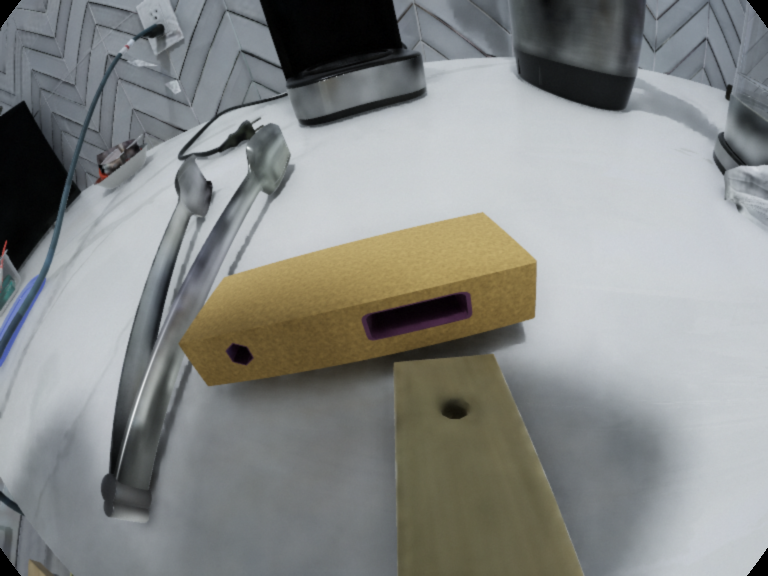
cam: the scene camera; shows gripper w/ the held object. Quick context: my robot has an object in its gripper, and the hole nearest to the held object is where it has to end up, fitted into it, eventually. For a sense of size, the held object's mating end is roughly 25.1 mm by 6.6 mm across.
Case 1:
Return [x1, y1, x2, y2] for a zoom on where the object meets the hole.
[260, 170, 660, 570]
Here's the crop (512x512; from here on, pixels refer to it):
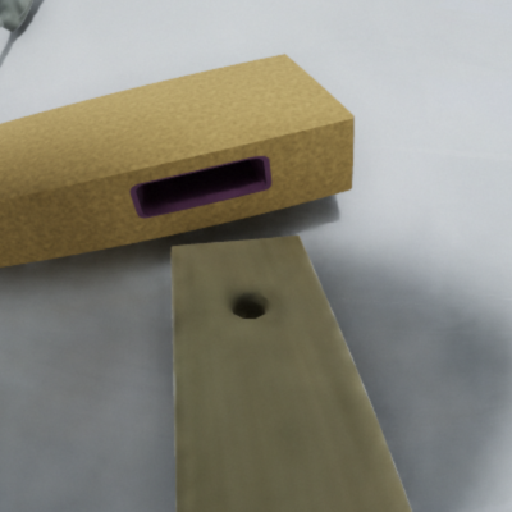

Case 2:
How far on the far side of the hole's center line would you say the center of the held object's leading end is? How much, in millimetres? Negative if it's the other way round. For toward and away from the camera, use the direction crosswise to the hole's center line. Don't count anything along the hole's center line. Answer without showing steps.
8

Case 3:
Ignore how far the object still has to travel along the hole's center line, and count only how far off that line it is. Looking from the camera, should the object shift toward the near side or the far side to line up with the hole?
Near side

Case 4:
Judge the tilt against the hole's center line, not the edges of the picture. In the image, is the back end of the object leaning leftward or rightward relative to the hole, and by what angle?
Leftward, 2°

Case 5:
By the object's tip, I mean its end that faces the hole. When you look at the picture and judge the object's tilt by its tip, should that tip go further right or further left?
The tip should go further left.

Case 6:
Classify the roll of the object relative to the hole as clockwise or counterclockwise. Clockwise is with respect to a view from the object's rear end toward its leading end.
clockwise

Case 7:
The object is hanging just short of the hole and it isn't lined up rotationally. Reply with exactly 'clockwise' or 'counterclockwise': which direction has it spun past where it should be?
clockwise

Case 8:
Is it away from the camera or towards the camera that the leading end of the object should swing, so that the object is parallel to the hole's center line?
towards

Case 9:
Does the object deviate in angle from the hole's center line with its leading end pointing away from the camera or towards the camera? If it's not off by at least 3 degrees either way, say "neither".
away

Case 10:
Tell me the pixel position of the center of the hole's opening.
[202, 187]

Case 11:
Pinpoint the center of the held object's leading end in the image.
[236, 251]

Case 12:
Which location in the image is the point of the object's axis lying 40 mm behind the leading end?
[278, 424]

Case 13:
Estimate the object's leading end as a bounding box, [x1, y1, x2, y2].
[170, 232, 300, 269]

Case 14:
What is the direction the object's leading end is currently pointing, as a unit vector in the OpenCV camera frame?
[0.04, -0.29, 0.96]

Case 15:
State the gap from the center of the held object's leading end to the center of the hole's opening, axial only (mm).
12 mm

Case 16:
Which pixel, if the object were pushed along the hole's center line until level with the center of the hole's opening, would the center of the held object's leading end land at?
[224, 211]

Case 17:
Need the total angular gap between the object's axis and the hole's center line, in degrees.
14 degrees
